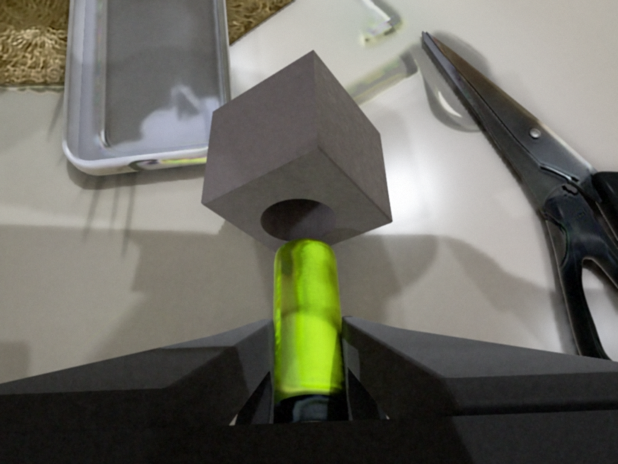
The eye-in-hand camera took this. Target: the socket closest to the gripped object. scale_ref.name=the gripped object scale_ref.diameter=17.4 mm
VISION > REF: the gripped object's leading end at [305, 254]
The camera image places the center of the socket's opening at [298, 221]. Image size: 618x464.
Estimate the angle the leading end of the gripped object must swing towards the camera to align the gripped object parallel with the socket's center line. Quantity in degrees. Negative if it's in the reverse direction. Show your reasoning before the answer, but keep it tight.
If it were straight, the gripped object would be seen about 60° from end-on
It's seen about 53° from end-on
Its tail end leans 60 - 53 = 7° closer to the camera, so its leading end points farther from the camera
Answer: 7
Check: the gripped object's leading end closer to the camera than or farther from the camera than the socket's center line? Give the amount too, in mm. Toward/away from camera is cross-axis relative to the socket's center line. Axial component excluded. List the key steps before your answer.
Leading end at [305, 254], socket at [298, 221]
Gap along the axis ≈ 8.1 mm
Pushed straight in, it lands at [304, 230]
Its miss has a component of 9.2 px farther from the camera
Scale that way ≈ 1.93 px/mm
Offset = 9.2 / 1.93 = 4.8 mm
Answer: 4.8 mm farther
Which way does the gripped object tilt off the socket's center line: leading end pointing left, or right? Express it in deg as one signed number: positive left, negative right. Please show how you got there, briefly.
Leading end at [305, 254]
30 mm back along its center line: [308, 354]
If it were straight, that would be at [307, 359]
The difference has a component of 1.2 px right
At about 4.07 px/mm, that's 1.2 / 4.07 = 0.3 mm
Its tail end leans asin(0.3 / 30) = 1° that way, so its leading end points left
Answer: 1
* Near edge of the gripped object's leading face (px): [304, 235]
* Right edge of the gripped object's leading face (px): [335, 254]
